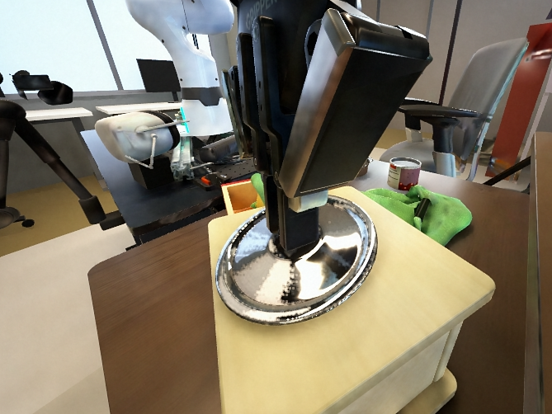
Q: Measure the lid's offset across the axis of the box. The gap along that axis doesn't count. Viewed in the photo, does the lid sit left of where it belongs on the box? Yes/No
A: Yes
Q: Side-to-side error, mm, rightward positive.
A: -18.6 mm
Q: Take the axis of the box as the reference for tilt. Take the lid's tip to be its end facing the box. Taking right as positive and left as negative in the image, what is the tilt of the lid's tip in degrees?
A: 11°
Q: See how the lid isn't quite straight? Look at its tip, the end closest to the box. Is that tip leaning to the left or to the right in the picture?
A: Right
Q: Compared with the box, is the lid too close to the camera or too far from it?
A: Too close
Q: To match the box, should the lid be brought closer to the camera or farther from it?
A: Farther
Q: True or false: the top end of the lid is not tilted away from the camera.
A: True
